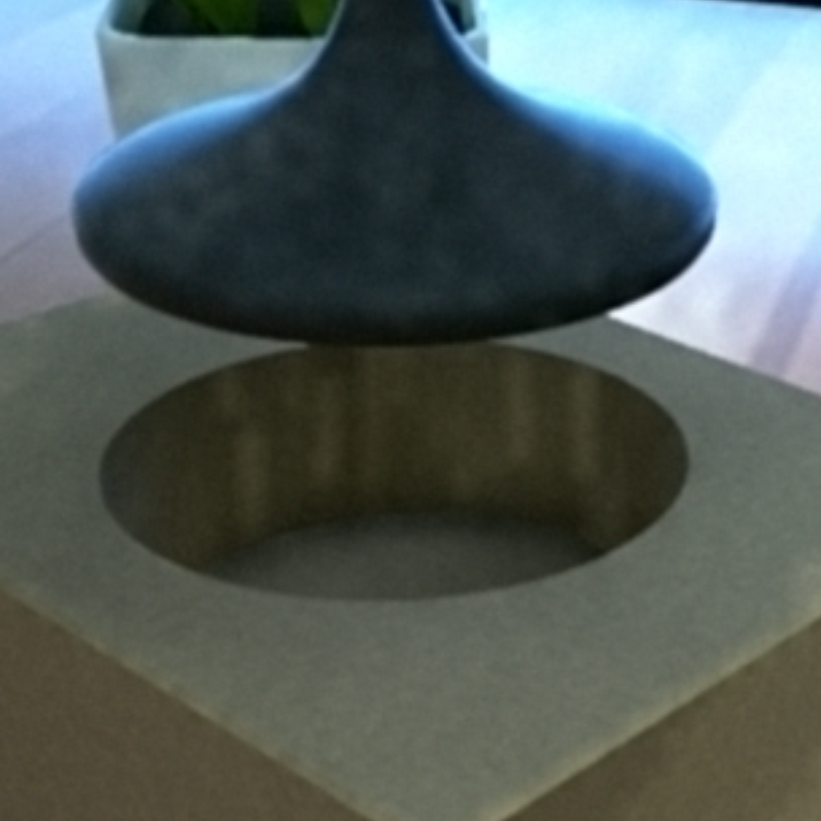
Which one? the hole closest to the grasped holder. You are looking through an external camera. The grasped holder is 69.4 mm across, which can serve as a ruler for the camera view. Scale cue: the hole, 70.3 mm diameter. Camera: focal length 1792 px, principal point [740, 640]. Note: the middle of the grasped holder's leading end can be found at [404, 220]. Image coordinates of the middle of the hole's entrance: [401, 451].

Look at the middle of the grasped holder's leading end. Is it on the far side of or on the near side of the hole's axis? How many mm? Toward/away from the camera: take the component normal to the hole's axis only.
Near side, 4.5 mm

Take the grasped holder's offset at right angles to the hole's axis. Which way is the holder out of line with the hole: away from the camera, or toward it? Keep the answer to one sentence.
It is out of line toward the camera.

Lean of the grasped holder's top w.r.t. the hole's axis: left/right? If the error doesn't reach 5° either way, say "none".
none

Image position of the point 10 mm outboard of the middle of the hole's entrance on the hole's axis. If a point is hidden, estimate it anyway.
[396, 375]

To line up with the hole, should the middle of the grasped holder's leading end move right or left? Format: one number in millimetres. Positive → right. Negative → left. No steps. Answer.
-1.9

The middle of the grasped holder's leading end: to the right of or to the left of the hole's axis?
Right

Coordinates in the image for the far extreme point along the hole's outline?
[395, 337]

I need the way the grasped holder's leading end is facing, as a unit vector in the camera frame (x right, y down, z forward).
[-0.04, 0.83, 0.55]

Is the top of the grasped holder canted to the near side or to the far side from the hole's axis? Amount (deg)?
Near side, 1°

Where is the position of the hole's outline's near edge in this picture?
[408, 600]

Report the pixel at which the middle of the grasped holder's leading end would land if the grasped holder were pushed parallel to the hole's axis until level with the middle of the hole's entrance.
[418, 467]
